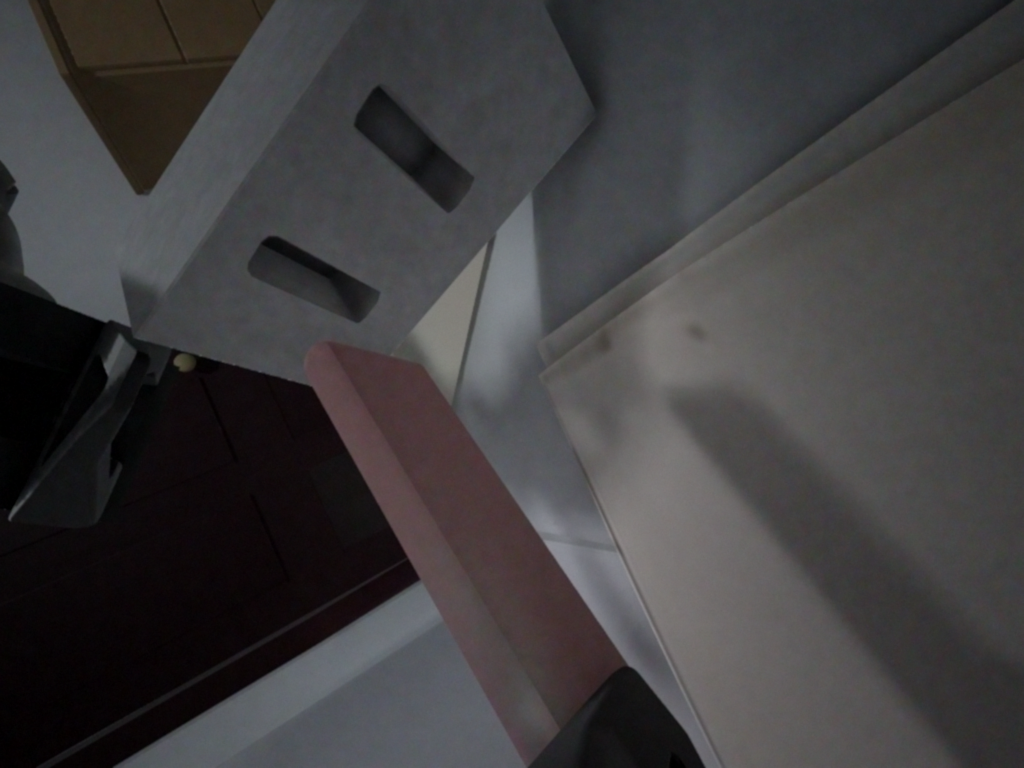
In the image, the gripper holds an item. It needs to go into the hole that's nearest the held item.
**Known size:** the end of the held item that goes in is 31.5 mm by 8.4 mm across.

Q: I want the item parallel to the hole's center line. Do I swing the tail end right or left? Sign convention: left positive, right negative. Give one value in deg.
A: 1
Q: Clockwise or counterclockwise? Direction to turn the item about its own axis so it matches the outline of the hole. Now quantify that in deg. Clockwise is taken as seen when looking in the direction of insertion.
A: counterclockwise, 1 degree
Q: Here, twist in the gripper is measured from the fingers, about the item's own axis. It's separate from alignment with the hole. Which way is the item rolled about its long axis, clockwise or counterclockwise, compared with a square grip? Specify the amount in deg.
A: counterclockwise, 1 degree
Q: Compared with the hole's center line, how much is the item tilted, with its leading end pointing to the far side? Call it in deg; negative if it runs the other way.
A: -12
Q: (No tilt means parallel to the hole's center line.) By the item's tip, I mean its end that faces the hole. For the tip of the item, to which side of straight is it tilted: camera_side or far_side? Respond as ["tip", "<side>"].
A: ["tip", "camera_side"]
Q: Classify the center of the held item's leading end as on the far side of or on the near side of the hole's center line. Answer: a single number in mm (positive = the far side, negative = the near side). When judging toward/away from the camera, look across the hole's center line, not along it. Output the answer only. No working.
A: -5
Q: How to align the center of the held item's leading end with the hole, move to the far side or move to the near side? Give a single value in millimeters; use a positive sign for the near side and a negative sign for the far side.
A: -5
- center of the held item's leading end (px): (362, 358)
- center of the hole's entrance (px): (320, 284)
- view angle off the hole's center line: 37 degrees
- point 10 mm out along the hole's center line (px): (334, 307)
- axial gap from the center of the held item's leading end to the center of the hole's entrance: 33 mm
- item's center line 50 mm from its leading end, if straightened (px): (491, 570)
